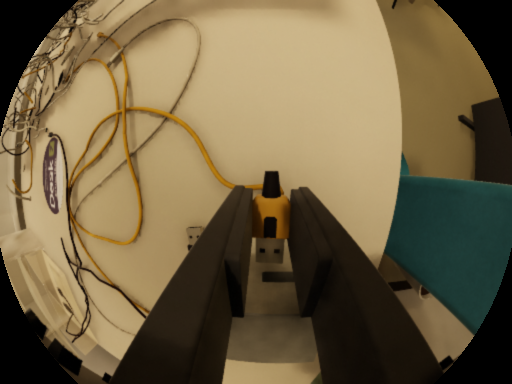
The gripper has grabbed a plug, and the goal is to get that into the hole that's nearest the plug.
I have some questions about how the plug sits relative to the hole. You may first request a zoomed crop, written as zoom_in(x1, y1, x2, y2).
zoom_in(200, 160, 360, 320)
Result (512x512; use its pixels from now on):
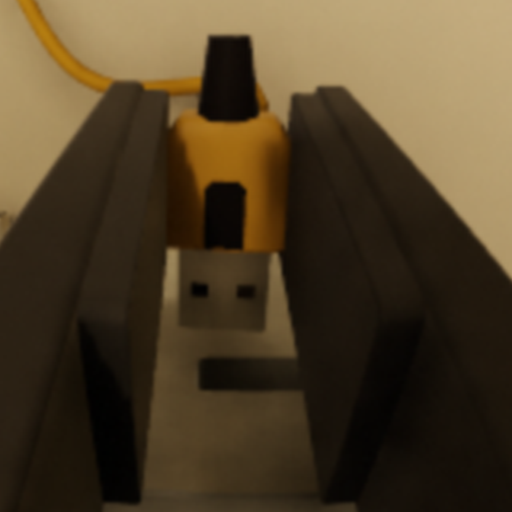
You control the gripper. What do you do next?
Tilt the plug's rear end 3° farther from the camera, pivoting on its leading end. Shift the plug 5.3 mm right and 2.6 mm closer to the camera. Then slide it straight in.
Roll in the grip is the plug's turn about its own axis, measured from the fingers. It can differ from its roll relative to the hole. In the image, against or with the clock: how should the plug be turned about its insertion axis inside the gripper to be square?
against the clock
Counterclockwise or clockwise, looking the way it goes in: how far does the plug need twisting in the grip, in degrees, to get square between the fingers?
counterclockwise, 6 degrees
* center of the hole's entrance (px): [259, 373]
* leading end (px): [222, 322]
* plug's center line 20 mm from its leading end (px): [226, 186]
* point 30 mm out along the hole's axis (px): [263, 165]
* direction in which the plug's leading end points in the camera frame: [0.00, 0.99, 0.17]
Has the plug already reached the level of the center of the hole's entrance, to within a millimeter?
no
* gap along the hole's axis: 6.9 mm
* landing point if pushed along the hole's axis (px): [222, 363]
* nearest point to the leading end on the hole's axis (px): [260, 331]
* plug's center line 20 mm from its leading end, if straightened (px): [222, 184]
